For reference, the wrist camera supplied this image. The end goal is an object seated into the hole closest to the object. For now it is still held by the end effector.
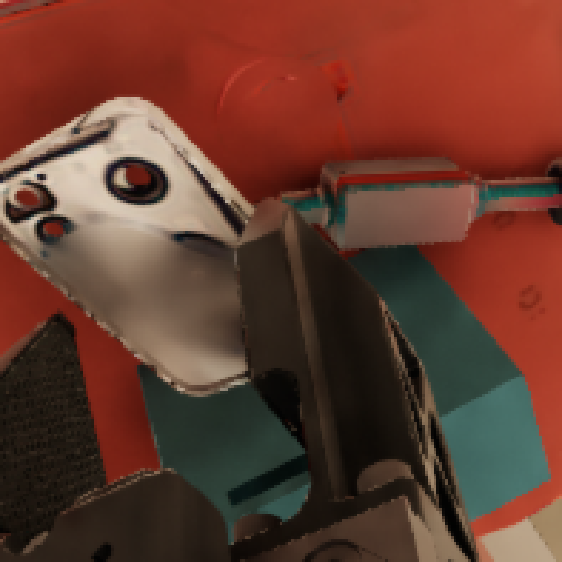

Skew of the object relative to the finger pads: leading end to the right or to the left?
right

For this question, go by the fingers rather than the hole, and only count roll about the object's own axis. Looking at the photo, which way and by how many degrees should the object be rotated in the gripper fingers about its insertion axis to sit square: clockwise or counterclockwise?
counterclockwise, 15°

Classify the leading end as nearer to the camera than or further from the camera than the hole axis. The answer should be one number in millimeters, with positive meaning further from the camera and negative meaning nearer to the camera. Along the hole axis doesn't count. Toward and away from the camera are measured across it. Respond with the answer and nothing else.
0.2

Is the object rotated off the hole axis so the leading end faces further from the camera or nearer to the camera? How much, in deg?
3° further

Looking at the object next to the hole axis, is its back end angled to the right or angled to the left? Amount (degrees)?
14° left

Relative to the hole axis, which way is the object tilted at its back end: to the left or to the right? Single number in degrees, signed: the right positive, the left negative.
-14

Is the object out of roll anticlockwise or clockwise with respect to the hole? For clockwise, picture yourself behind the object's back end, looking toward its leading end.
clockwise

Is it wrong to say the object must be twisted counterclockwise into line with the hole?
No

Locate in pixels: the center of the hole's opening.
(320, 454)

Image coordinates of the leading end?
(273, 369)

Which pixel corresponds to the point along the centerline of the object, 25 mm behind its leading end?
(191, 289)

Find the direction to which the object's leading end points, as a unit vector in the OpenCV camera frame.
[0.60, 0.57, 0.57]

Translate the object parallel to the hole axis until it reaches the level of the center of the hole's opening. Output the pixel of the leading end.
(318, 455)

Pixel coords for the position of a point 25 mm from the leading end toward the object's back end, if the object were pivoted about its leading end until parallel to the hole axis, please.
(219, 266)
